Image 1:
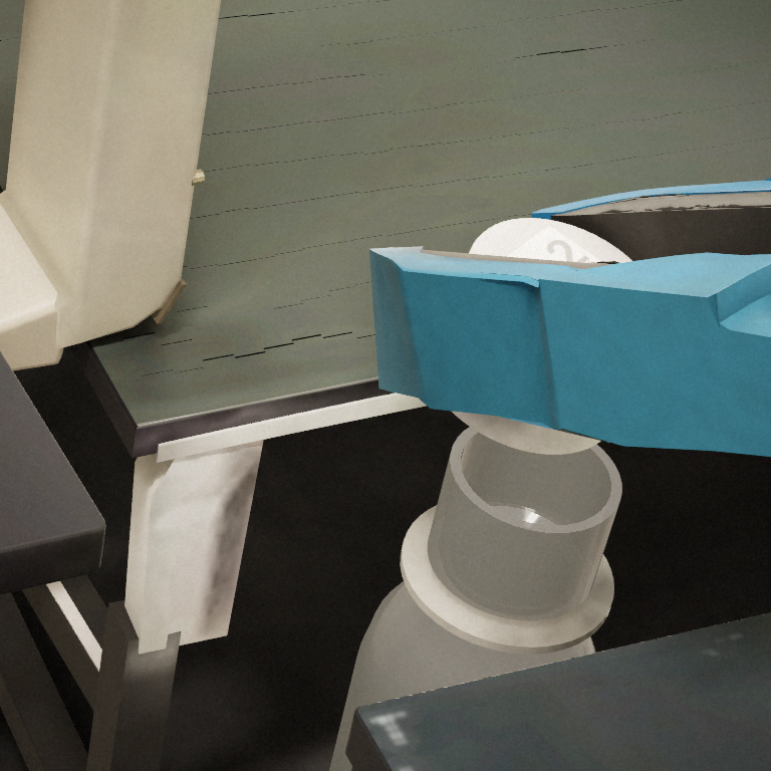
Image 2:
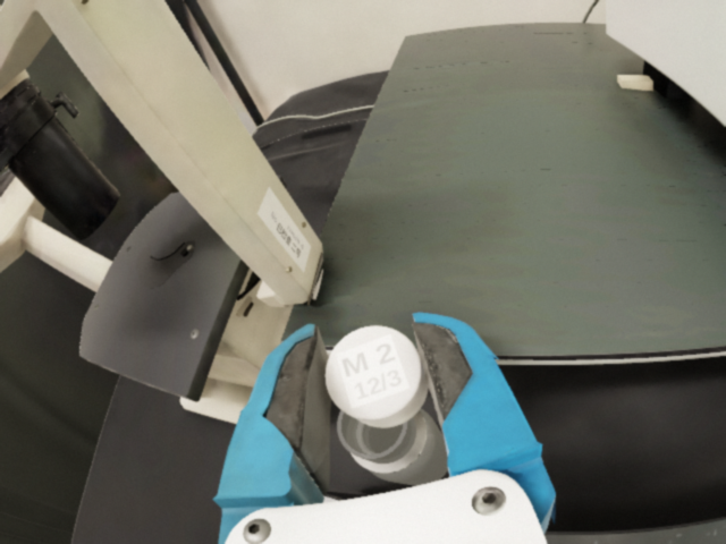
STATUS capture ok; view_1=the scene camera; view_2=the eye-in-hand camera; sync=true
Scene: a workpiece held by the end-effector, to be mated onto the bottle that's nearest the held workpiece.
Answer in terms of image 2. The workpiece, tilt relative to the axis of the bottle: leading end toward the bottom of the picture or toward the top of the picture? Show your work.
Leading end at (384, 384)
20 mm back along its center line: (375, 374)
If it were straight, that would be at (372, 369)
The difference has a component of 5.4 px toward the bottom of the picture
At about 2.22 px/mm, that's 5.4 / 2.22 = 2.4 mm
Its tail end leans asin(2.4 / 20) = 7° that way, so its leading end points toward the top of the picture
=> up
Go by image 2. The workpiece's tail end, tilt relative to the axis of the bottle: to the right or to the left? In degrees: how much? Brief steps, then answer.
Leading end at (384, 384)
20 mm back along its center line: (375, 374)
If it were straight, that would be at (372, 369)
The difference has a component of 2.8 px to the right
At about 2.33 px/mm, that's 2.8 / 2.33 = 1.2 mm
Its tail end leans asin(1.2 / 20) = 3° that way, so its leading end points to the left
=> right, 3 deg
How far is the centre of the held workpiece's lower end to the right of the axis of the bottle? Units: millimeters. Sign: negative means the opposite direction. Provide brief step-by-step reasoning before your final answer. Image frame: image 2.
Leading end at (384, 384), bottle at (371, 423)
Gap along the axis ≈ 8.1 mm
Pushed straight on, it lands at (388, 389)
Its miss has a component of 17.7 px to the right
Scale that way ≈ 2.02 px/mm
Offset = 17.7 / 2.02 = 8.8 mm
=> 8.8
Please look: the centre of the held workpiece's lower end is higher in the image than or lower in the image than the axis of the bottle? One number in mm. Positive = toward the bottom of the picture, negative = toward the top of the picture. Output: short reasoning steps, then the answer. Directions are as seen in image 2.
Leading end at (384, 384), bottle at (371, 423)
Gap along the axis ≈ 8.1 mm
Pushed straight on, it lands at (388, 389)
Its miss has a component of 32.6 px toward the top of the picture
Scale that way ≈ 1.96 px/mm
Offset = 32.6 / 1.96 = 16.6 mm
=> -16.6
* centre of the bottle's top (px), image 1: (536, 472)
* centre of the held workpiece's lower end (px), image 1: (520, 380)
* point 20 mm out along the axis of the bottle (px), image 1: (558, 395)
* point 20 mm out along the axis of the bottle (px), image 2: (358, 413)
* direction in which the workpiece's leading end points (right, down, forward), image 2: [0.24, 0.48, 0.84]
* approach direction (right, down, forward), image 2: [0.30, 0.58, 0.76]
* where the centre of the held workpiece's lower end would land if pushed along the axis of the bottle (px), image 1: (512, 411)
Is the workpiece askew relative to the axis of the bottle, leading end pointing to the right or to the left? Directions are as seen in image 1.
left
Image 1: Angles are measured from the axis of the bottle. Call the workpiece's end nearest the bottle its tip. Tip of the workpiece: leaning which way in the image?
Left
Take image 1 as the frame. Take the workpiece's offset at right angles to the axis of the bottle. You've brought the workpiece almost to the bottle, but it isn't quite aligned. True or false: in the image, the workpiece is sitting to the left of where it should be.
True
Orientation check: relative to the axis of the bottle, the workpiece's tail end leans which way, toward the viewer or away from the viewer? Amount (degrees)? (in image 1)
toward, 1 deg
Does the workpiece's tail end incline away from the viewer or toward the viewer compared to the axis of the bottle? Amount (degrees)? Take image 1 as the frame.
toward, 1 deg
